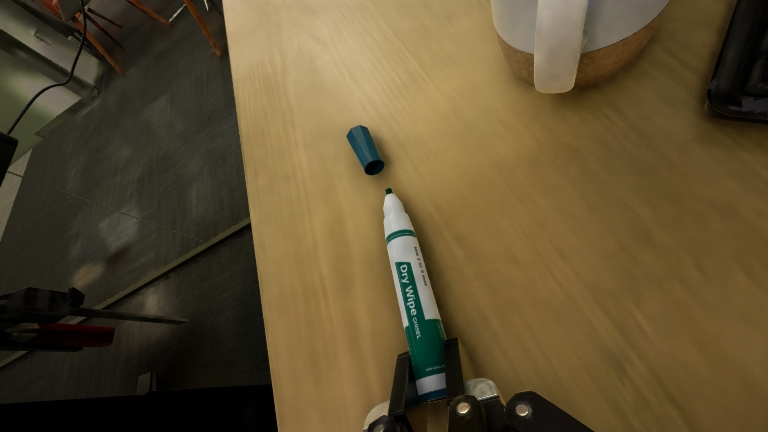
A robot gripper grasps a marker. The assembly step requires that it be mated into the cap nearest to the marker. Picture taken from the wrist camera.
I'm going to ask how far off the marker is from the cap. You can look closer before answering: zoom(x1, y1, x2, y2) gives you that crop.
zoom(340, 130, 440, 230)
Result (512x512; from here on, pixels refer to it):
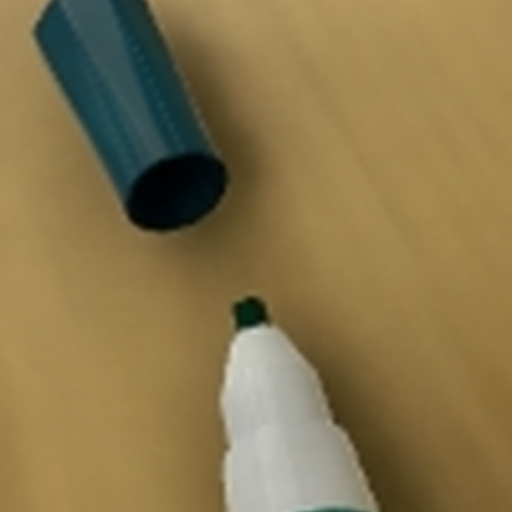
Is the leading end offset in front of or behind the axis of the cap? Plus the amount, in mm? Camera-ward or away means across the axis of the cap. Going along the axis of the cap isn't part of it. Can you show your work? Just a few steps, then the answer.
Leading end at [248, 298], cap at [176, 192]
Gap along the axis ≈ 18.2 mm
Pushed straight in, it lands at [196, 198]
Its miss has a component of 14.5 px away from the viewer
Scale that way ≈ 5.01 px/mm
Offset = 14.5 / 5.01 = 2.9 mm
Final answer: behind, 2.9 mm
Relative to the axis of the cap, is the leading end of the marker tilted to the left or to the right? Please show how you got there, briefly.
Leading end at [248, 298]
30 mm back along its center line: [299, 497]
If it were straight, that would be at [345, 483]
The difference has a component of 47.1 px to the left
At about 8.65 px/mm, that's 47.1 / 8.65 = 5.4 mm
Its back end leans asin(5.4 / 30) = 10° that way, so its leading end points to the right
Final answer: right
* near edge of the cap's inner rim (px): [161, 162]
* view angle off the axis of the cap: 49°
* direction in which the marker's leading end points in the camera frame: [-0.19, -0.81, 0.55]
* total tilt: 11°
